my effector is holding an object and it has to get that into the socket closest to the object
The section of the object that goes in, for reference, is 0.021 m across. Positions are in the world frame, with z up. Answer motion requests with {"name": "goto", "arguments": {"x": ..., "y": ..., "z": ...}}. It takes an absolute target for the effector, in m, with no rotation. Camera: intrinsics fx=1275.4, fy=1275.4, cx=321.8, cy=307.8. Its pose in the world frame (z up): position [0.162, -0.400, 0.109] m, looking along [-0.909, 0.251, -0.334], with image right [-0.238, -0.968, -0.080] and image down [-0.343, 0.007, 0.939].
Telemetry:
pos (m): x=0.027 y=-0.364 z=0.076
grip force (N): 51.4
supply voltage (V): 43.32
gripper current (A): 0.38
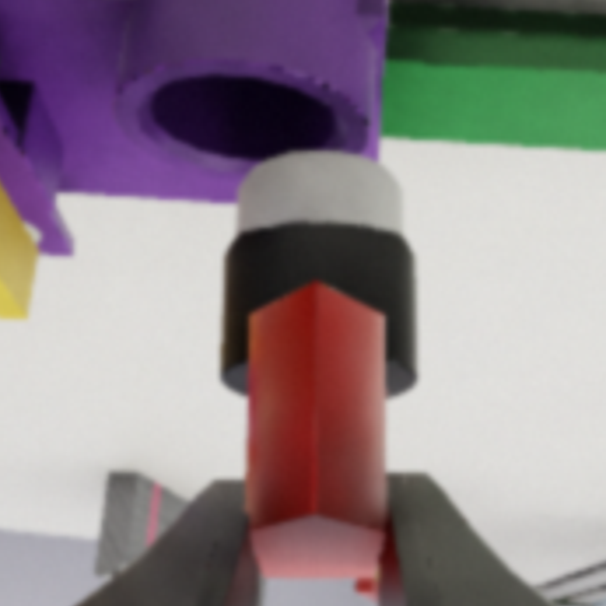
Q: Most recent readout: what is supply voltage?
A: 43.32 V
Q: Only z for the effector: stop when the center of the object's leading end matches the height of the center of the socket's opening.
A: {"name": "goto", "arguments": {"x": 0.027, "y": -0.364, "z": 0.067}}
